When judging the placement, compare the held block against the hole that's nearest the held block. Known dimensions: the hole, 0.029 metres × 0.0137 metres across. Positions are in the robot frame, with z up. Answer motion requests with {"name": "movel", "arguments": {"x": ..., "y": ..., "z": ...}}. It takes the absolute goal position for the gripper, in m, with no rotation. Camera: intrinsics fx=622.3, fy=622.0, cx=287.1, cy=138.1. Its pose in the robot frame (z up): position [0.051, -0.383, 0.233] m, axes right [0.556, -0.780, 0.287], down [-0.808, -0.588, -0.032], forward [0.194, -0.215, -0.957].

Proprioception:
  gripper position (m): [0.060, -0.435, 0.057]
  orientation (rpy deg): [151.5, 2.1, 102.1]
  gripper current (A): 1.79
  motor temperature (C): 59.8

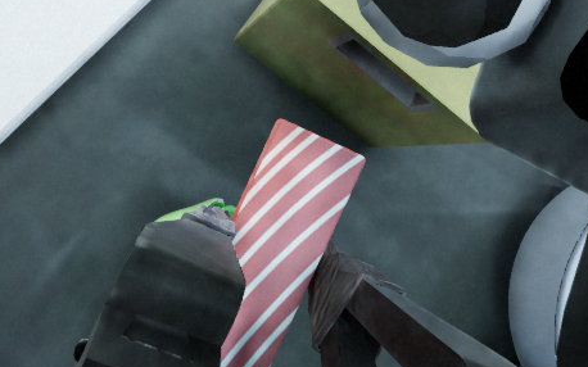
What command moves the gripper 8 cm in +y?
{"name": "movel", "arguments": {"x": 0.060, "y": -0.355, "z": 0.057}}
